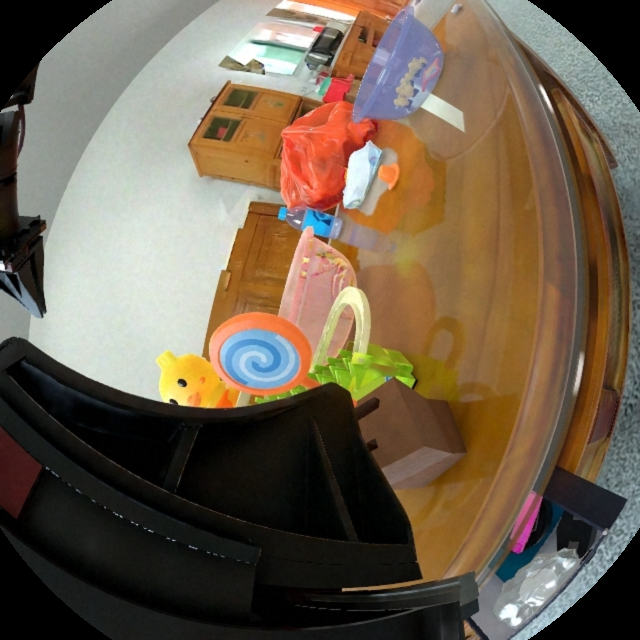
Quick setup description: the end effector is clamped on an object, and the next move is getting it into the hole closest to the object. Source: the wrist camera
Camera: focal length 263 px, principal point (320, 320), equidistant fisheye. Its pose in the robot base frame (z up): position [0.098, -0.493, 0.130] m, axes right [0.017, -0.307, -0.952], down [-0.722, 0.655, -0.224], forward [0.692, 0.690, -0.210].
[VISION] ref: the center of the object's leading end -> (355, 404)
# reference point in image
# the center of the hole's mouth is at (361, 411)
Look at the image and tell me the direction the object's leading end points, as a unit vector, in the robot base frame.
[-0.06, 0.36, -0.93]

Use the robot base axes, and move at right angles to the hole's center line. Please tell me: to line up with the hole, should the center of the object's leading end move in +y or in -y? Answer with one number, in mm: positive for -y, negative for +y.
-3.6

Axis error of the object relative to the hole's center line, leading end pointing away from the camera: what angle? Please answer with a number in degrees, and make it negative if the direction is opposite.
-10

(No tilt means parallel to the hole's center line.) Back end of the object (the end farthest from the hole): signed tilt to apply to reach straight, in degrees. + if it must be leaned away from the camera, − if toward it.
-10°

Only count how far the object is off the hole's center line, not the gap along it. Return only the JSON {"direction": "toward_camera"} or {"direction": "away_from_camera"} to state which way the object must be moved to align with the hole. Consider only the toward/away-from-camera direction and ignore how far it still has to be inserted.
{"direction": "away_from_camera"}

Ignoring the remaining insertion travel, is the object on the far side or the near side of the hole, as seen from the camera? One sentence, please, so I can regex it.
It is on the near side.

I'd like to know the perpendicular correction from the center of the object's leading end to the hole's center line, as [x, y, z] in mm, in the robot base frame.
[0.7, 3.6, 2.1]

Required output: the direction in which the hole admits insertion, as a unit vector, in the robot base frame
[0.05, 0.49, -0.87]

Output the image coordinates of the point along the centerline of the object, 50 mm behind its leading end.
(268, 362)

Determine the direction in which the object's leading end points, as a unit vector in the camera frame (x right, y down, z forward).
[0.77, 0.49, 0.40]

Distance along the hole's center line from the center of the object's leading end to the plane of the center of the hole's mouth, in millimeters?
11.6 mm

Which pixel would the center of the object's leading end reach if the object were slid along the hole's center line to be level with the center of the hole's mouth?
(368, 410)
